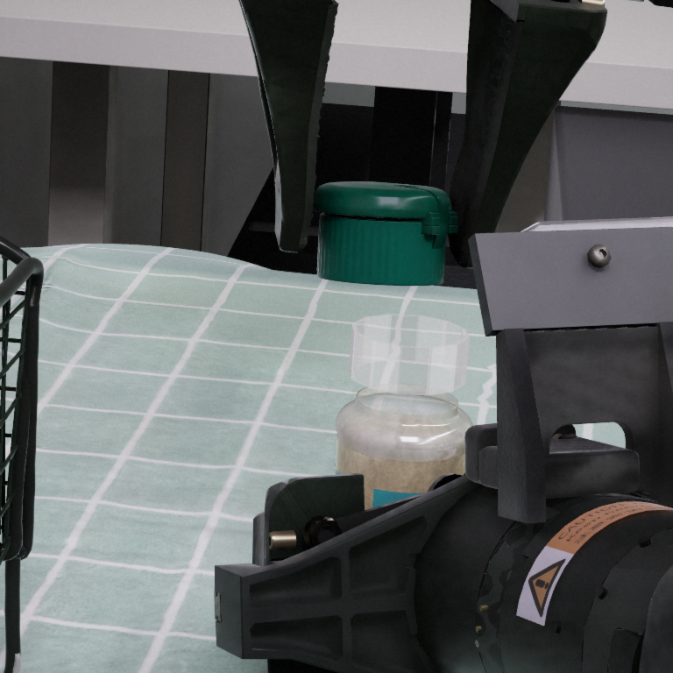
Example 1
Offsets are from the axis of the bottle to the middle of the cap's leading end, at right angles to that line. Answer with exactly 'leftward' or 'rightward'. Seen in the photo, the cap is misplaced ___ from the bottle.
leftward

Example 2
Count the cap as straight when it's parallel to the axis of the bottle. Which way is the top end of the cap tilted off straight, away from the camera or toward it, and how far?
Away from the camera, 10.2 degrees

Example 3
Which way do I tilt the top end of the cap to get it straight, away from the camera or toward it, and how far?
Toward the camera, 10.2 degrees
